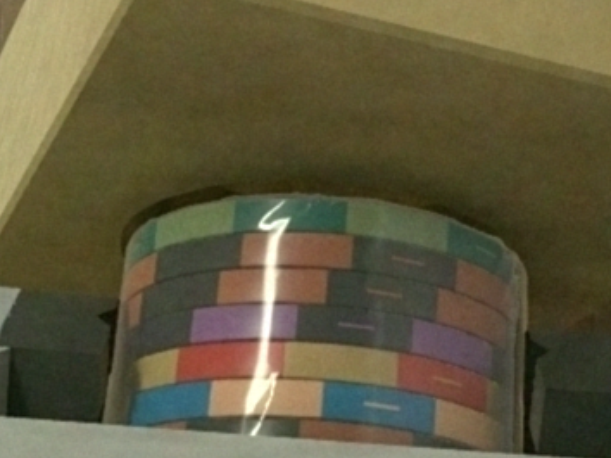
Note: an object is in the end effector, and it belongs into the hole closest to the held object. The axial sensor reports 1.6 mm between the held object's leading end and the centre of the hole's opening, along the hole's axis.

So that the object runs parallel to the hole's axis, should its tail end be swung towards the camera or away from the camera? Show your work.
Leading end at (327, 261)
10 mm back along its center line: (320, 357)
If it were straight, that would be at (320, 356)
The difference has a component of 1.3 px away from the camera
At about 3.22 px/mm, that's 1.3 / 3.22 = 0.4 mm
Its tail end leans asin(0.4 / 10) = 2° that way, so its leading end points towards the camera
So: Towards

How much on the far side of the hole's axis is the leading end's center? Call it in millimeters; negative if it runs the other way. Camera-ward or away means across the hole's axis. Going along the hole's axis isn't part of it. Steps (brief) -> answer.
Leading end at (327, 261), hole at (321, 263)
Gap along the axis ≈ 1.6 mm
Pushed straight in, it lands at (328, 247)
Its miss has a component of 17.1 px towards the camera
Scale that way ≈ 3.56 px/mm
Offset = 17.1 / 3.56 = 4.8 mm
So: -4.8

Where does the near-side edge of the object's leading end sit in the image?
(333, 188)

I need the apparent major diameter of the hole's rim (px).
401

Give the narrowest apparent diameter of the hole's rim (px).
149

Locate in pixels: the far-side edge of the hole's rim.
(316, 331)

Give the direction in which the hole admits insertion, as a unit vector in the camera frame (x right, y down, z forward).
[0.06, -0.86, 0.51]

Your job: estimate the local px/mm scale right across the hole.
9.5

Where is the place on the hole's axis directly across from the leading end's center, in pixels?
(320, 278)
